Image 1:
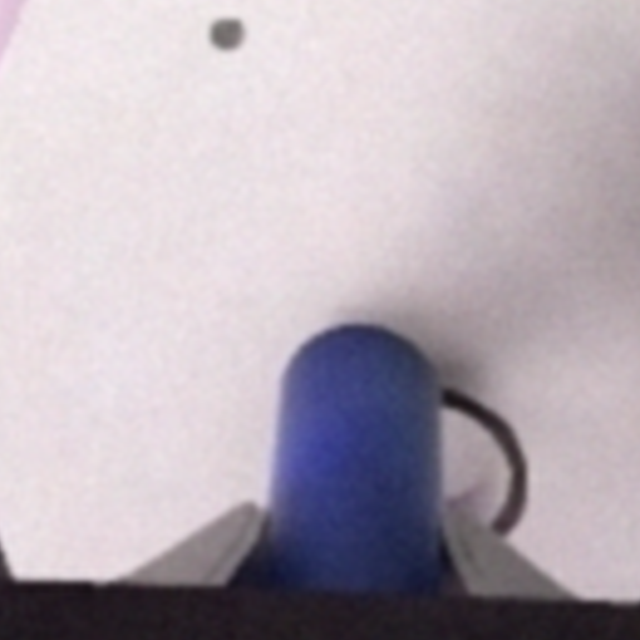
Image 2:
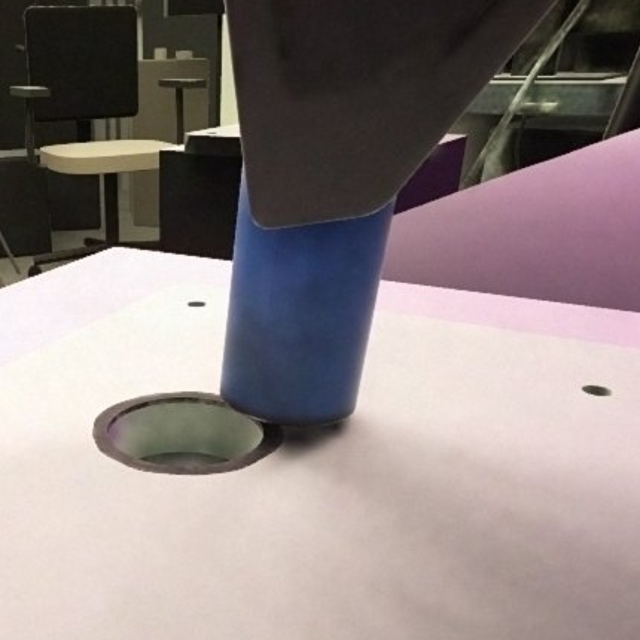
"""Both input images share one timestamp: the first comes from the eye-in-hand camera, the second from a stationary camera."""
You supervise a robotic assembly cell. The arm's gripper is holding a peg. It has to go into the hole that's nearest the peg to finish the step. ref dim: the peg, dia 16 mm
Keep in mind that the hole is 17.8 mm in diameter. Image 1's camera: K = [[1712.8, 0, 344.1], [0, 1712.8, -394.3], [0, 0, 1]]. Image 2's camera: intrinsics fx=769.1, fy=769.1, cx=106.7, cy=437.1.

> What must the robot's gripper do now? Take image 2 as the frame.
Swing the peg's back end 4 deg left, pivoting on its leading end. Move the peg 12 mm left and 6 mm toward the camera. Then guide it straight in.
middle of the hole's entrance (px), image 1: [420, 482]
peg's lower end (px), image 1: [359, 395]
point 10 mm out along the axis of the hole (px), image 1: [423, 557]
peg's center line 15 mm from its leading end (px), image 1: [356, 496]
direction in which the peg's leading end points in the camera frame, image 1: [0.03, -0.16, 0.99]
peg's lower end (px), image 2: [286, 399]
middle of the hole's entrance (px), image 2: [184, 428]
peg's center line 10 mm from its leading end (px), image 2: [297, 319]
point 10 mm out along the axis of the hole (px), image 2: [185, 347]
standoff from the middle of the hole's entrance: 2 mm
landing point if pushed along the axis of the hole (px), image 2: [285, 413]
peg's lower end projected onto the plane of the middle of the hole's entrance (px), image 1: [360, 383]
